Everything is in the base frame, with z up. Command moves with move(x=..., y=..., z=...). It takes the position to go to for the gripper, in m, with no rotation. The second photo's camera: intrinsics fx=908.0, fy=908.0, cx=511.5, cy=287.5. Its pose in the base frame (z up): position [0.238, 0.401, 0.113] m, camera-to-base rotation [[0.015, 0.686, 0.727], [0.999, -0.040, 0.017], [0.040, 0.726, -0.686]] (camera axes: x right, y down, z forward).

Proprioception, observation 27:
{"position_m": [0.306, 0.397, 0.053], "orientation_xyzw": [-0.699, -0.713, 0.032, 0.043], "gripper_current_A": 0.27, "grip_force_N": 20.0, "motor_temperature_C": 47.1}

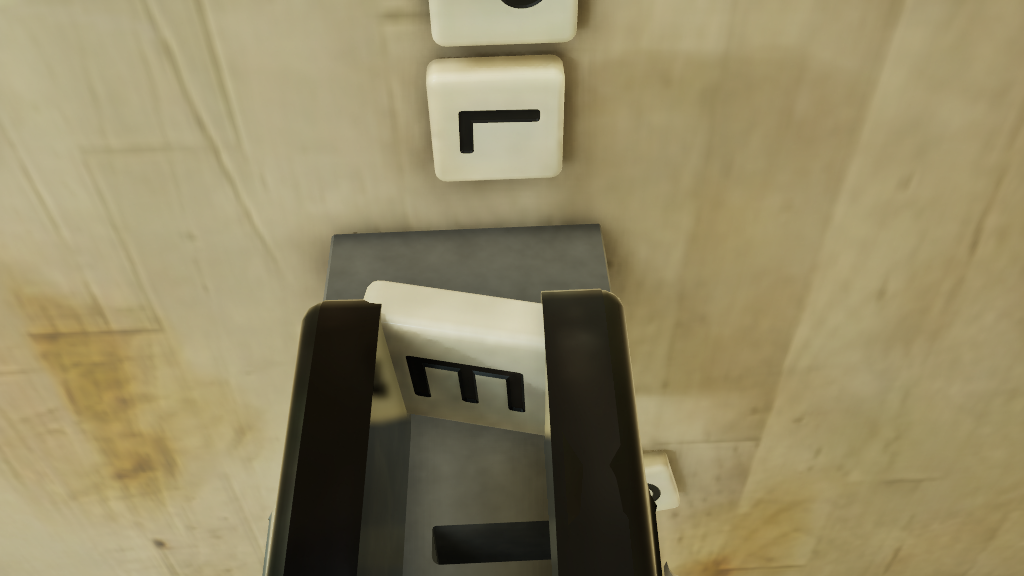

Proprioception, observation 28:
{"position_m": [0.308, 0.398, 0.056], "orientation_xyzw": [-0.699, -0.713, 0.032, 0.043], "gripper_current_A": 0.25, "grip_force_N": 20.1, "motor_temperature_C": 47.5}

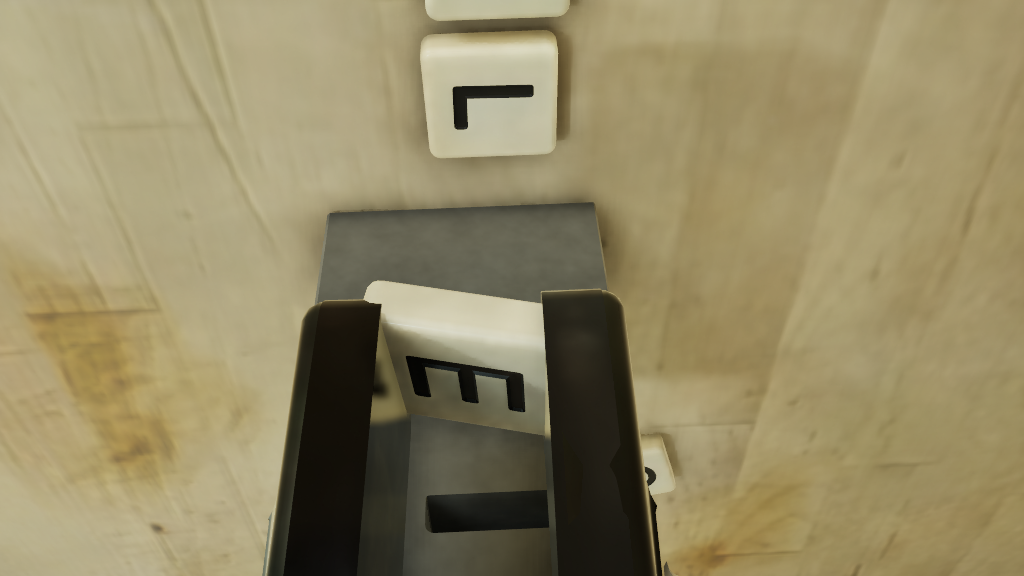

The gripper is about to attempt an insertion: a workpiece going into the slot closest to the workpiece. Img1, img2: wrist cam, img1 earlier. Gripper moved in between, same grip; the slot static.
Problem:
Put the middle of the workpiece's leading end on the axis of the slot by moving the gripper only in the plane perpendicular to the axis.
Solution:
move(x=0.308, y=0.401, z=0.056)
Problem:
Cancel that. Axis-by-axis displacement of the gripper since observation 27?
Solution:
[0.002, 0.001, 0.003]
